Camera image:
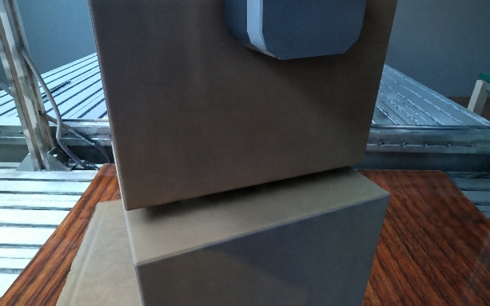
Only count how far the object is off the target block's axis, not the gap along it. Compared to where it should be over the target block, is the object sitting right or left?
left

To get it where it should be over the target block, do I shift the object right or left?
right

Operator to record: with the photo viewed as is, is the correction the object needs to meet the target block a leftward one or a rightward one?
Rightward

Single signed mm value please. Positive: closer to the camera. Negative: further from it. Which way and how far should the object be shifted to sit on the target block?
10.5

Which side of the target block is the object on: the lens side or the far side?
the far side
